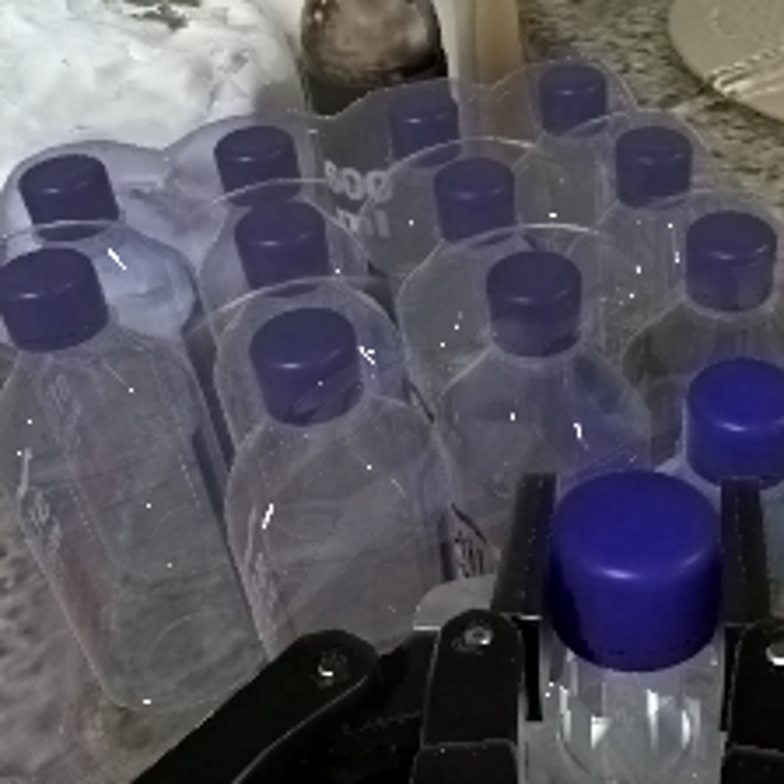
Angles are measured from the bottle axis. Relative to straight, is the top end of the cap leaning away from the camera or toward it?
It leans 9 degrees away from the camera.
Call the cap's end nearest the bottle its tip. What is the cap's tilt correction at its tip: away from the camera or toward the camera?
The tip needs 9° away from the camera.
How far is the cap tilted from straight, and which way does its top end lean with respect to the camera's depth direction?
9 degrees, top end away from the camera
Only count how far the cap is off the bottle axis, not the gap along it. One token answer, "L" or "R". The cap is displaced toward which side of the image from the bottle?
R
